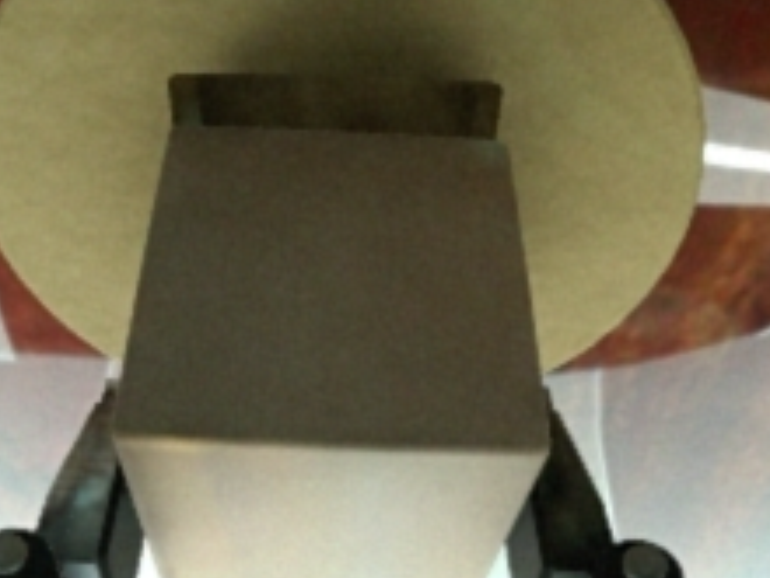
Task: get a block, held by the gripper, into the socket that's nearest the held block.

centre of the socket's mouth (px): (332, 202)
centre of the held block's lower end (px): (332, 241)
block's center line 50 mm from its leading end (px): (325, 483)
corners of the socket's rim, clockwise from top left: (166, 73), (504, 82), (466, 309), (195, 301)
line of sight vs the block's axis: 48°
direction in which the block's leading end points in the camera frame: [0.02, -0.80, 0.60]
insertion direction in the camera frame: [0.03, -0.75, 0.66]
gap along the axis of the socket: 7.0 mm
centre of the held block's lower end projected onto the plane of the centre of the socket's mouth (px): (333, 216)
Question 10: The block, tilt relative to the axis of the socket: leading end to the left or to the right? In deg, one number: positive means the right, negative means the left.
-1
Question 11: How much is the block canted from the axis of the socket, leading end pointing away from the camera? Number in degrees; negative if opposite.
-4
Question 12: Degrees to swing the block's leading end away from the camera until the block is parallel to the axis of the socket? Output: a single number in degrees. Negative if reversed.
4
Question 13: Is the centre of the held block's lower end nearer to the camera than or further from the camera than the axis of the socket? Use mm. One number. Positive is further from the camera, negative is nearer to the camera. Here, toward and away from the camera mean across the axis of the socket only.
3.4
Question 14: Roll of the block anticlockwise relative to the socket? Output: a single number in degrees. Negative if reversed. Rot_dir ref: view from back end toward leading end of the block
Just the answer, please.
-2
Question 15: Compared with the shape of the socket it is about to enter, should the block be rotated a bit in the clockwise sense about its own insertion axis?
No
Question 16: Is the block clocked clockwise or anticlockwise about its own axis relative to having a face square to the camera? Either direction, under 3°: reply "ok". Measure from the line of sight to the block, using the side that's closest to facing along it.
ok
